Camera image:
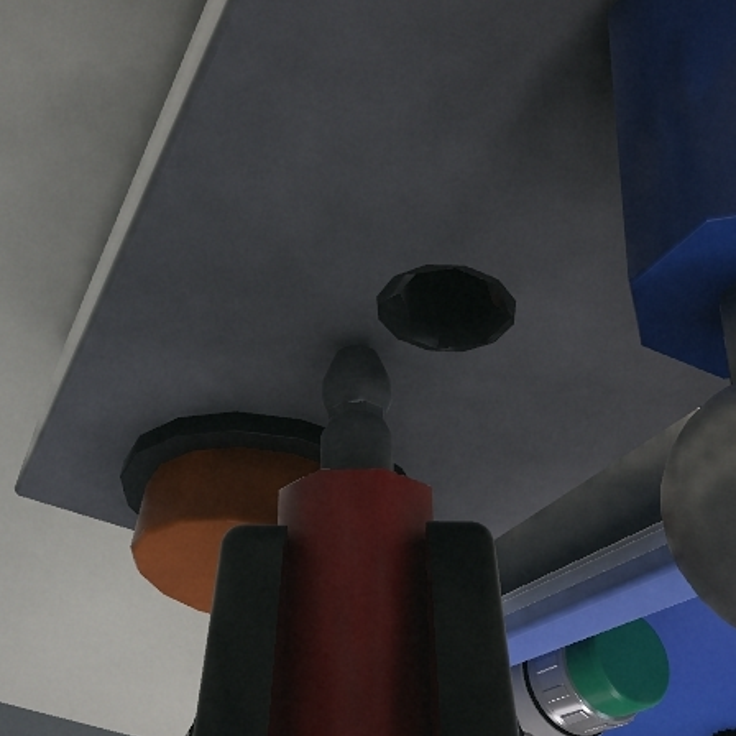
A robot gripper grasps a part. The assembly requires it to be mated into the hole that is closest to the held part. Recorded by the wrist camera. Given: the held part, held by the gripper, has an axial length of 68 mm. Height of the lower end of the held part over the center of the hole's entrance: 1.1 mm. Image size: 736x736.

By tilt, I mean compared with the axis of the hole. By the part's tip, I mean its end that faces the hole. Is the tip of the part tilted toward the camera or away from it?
toward

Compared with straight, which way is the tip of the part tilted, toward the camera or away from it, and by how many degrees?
Toward the camera, 5.3°

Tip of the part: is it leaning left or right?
Left.

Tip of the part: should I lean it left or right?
Right.

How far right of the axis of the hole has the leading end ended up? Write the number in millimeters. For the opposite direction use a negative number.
-10

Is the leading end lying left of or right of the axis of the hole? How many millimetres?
left, 10 mm

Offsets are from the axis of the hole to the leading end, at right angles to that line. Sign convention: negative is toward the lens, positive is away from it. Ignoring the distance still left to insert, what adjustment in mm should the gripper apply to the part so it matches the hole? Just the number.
-8

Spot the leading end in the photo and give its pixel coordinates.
[356, 354]

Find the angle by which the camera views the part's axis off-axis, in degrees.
59.2°

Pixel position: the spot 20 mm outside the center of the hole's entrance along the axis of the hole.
[435, 468]

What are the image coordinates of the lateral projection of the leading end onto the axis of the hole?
[445, 318]

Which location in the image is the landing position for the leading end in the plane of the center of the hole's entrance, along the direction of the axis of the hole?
[357, 346]
